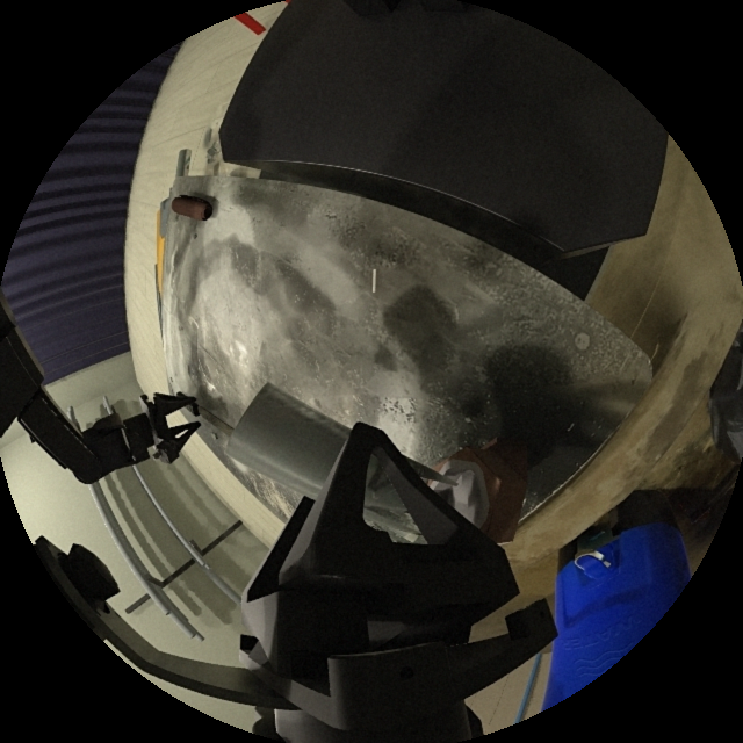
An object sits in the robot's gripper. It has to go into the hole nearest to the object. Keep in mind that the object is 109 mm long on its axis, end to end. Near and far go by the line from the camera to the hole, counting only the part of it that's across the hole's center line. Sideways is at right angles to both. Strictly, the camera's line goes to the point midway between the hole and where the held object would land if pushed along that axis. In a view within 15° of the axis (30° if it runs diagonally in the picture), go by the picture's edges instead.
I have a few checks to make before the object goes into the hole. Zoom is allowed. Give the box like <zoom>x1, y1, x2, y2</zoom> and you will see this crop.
<zoom>150, 283, 610, 743</zoom>
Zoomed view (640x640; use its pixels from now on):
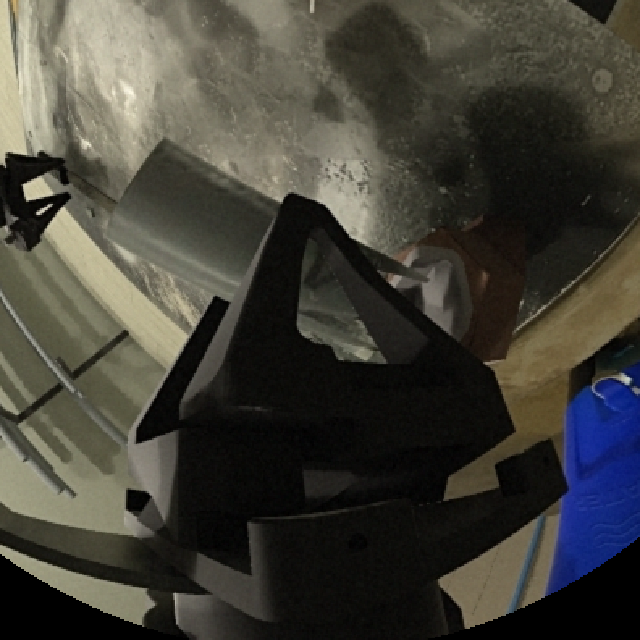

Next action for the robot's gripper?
Tilt the object's rear end 11° toward the bottom of the picture, pivoting on its leading end. Move the object 4.4 mm toward the top of the picture. Then guide it straight in.

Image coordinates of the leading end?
(400, 312)

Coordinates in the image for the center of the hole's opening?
(424, 304)

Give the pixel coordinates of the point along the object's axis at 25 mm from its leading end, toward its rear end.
(350, 294)

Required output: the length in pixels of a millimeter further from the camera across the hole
1.6

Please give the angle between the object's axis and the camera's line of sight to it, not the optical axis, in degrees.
52

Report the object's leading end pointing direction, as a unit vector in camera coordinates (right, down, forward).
[0.84, 0.50, 0.21]

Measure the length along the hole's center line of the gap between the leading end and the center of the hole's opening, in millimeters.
11.9

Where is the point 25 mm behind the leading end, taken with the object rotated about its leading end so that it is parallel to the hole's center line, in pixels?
(347, 306)

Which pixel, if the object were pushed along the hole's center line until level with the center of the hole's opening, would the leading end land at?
(422, 314)

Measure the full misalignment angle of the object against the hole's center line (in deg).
11
